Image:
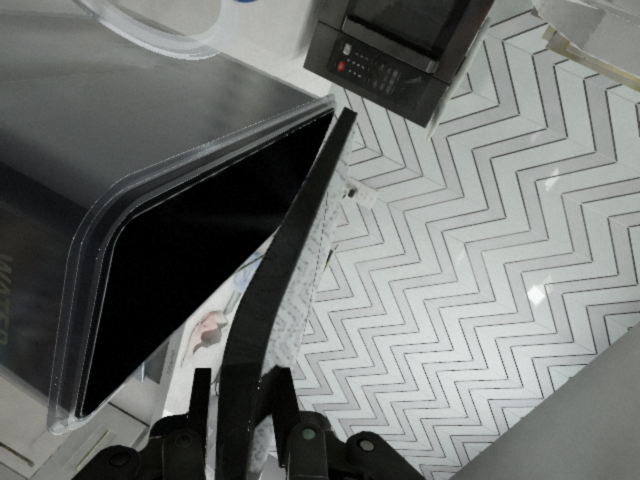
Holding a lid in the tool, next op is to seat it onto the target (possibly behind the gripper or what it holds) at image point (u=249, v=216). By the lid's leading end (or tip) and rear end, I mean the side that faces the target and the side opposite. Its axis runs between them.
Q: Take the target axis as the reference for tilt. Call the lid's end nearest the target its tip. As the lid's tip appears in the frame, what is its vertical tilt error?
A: Tip tilted down
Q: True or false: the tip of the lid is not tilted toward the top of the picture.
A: True
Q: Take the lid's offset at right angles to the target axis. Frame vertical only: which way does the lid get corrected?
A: Toward the top
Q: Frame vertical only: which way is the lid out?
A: Toward the bottom
